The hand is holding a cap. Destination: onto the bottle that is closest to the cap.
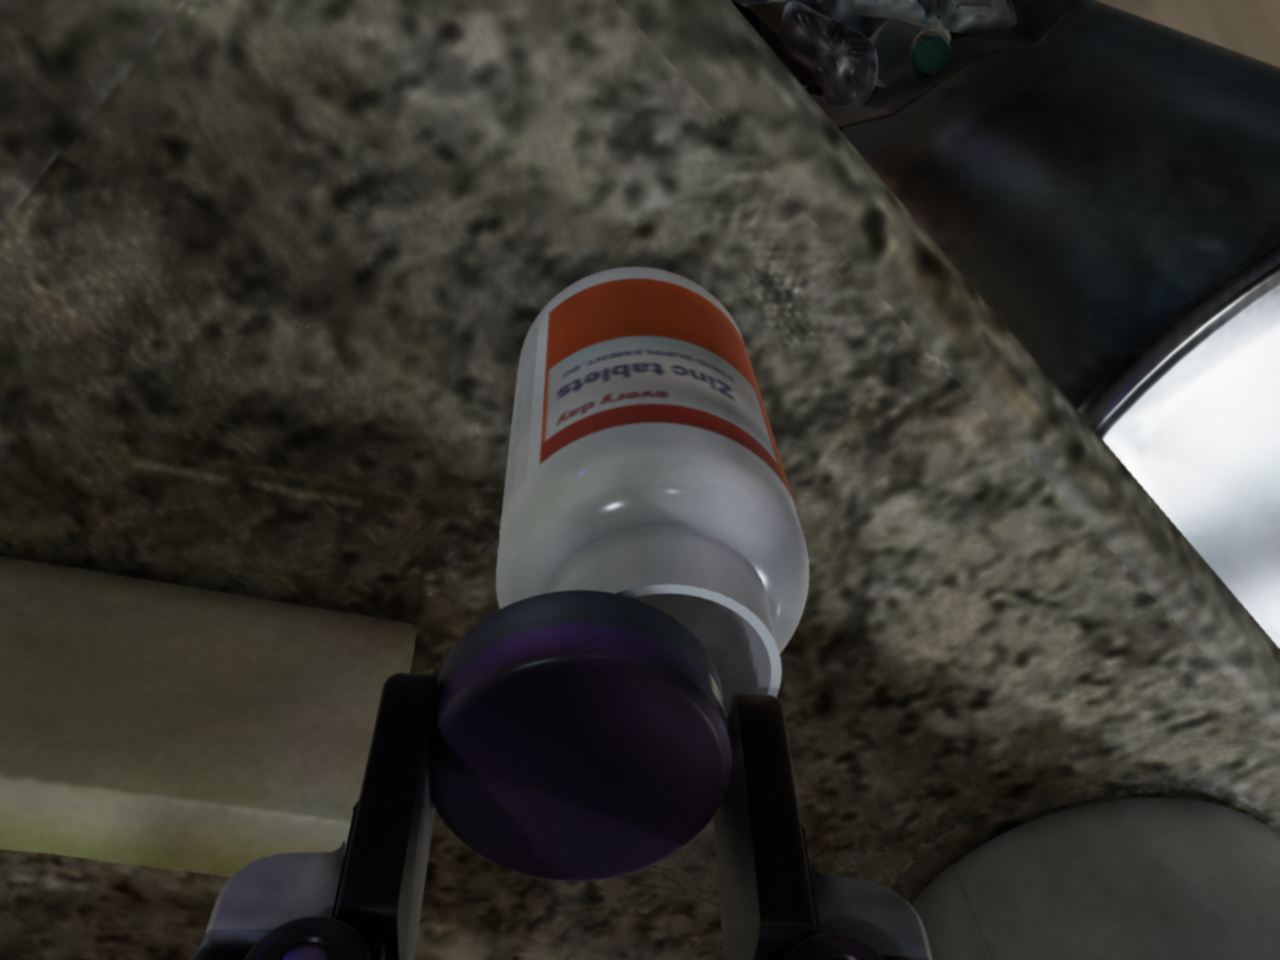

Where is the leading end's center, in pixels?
x=579, y=706

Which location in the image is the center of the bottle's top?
x=662, y=680

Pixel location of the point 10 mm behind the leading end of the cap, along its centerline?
x=579, y=757

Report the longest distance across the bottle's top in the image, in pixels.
240 px

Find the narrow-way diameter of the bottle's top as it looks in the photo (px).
182 px

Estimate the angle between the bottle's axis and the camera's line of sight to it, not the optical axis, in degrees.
42°

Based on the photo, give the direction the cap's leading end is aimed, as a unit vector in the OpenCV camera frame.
[-0.05, -0.48, 0.88]

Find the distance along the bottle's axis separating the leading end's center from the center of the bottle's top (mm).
4.7 mm

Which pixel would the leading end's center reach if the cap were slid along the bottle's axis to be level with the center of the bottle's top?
x=579, y=683

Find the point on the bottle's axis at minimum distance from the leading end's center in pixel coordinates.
x=664, y=703

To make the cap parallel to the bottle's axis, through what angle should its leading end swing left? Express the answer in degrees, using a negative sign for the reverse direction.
0

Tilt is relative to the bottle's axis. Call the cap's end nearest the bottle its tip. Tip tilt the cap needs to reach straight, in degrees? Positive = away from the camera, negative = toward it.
-3°

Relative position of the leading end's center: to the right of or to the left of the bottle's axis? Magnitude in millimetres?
Left, 11.8 mm

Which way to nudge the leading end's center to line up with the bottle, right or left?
Right
